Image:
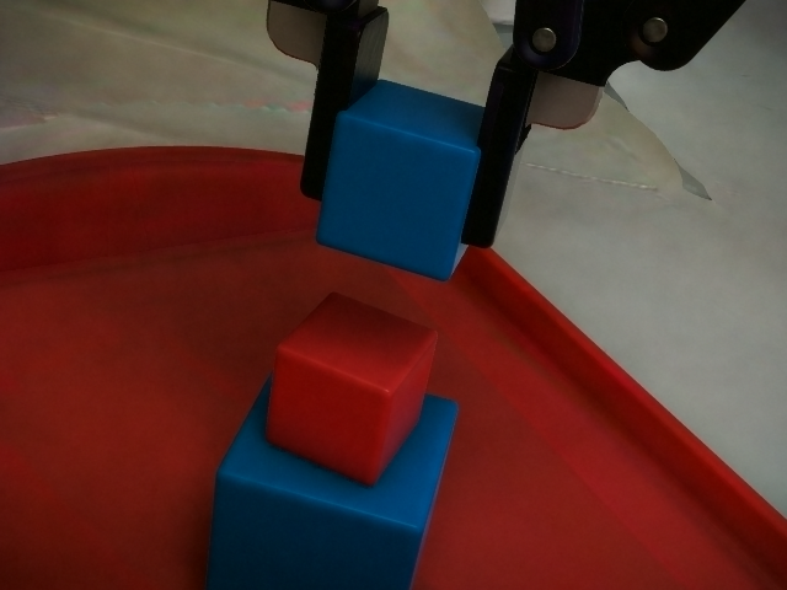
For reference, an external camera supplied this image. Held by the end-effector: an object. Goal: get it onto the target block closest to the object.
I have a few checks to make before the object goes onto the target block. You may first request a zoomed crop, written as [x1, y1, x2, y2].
[130, 60, 560, 490]
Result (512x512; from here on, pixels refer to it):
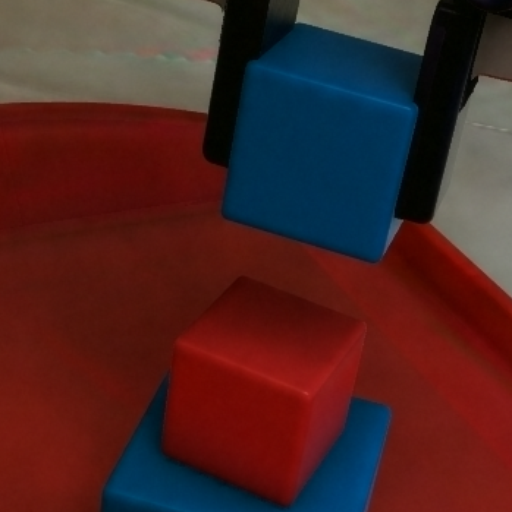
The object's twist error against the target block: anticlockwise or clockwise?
The twist error is anticlockwise.
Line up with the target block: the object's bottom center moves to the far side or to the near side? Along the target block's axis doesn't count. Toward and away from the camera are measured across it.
Far side
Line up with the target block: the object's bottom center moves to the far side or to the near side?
Far side
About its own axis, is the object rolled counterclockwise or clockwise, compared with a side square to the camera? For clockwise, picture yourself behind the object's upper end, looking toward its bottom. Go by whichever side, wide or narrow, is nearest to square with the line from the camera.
Clockwise
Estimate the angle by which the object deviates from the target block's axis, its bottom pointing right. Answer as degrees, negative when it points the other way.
-1.3
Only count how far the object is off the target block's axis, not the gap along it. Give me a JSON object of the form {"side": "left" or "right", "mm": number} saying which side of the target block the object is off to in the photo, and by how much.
{"side": "right", "mm": 4}
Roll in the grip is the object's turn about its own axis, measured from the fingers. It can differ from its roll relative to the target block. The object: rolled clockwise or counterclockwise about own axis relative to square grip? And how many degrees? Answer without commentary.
0.5° clockwise
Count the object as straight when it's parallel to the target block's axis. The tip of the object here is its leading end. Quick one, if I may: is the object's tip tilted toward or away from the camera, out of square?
Toward
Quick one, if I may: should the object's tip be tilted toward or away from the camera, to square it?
Away
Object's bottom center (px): [319, 213]
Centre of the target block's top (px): [274, 329]
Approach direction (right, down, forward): [-0.16, 0.82, 0.54]
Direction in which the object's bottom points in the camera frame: [-0.19, 0.87, 0.46]
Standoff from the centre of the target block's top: 29 mm
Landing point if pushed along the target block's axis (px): [295, 340]
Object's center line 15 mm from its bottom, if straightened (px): [333, 139]
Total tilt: 5.4°
